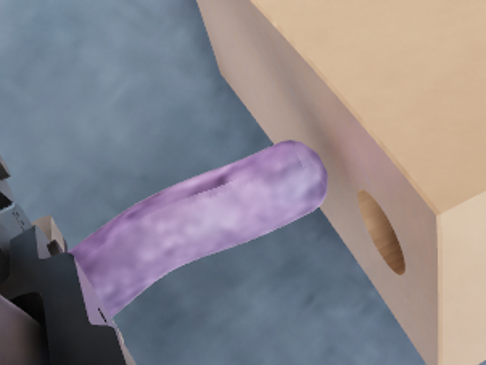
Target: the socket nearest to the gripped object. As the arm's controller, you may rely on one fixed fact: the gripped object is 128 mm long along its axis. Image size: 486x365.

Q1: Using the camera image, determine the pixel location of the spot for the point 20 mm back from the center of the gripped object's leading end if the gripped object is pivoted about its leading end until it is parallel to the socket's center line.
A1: (231, 211)

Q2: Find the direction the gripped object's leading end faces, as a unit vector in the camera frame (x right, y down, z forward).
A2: [0.88, -0.38, -0.28]

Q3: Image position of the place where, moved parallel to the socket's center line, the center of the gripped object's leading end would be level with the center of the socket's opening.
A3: (335, 160)

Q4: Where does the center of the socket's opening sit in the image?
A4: (381, 232)

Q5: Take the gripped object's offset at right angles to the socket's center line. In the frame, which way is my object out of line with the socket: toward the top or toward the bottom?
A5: top

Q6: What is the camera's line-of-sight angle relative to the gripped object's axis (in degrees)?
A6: 88

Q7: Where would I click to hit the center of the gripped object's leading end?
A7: (324, 166)

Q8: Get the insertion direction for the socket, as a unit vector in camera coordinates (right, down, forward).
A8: [0.89, -0.44, -0.09]

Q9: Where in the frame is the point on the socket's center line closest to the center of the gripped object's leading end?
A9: (369, 238)

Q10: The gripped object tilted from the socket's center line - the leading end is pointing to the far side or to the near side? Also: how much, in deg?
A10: 11 degrees to the near side

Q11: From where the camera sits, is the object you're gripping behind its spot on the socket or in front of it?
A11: Behind

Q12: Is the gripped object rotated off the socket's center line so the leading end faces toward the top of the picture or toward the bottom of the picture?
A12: Down
